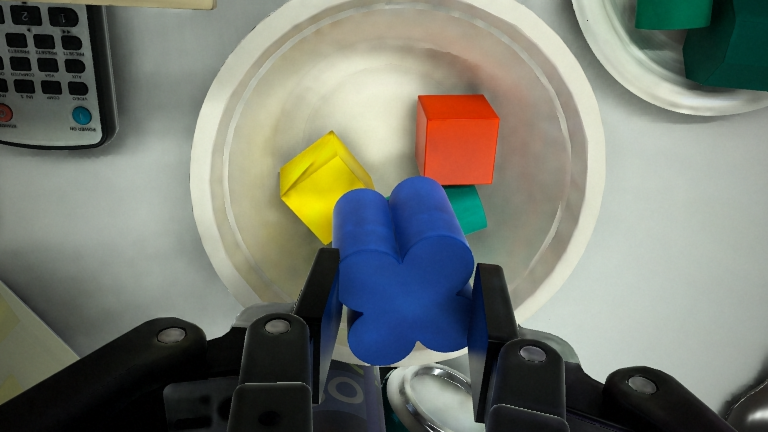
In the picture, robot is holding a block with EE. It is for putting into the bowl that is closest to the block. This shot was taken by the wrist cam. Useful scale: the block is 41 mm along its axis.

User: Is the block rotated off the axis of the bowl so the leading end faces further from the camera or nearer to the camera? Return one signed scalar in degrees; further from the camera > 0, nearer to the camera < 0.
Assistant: -2.5

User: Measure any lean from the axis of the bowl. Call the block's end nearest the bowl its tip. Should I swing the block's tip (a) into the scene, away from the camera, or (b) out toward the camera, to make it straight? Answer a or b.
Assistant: a

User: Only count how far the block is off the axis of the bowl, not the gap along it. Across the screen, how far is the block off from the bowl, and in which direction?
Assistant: 6 mm to the left

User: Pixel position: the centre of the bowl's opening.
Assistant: [401, 193]

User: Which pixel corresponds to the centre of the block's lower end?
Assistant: [395, 233]

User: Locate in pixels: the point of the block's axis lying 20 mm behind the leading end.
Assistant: [401, 264]

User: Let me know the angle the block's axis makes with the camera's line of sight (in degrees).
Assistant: 26.9

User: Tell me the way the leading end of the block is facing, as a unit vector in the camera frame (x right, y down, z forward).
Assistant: [-0.07, -0.42, 0.91]

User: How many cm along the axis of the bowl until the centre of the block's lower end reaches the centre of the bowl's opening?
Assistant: 3.4 cm

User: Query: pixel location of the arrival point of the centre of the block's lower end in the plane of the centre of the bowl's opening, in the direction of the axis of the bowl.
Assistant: [386, 196]

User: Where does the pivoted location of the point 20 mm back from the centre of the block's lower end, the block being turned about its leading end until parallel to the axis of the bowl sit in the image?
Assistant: [401, 261]
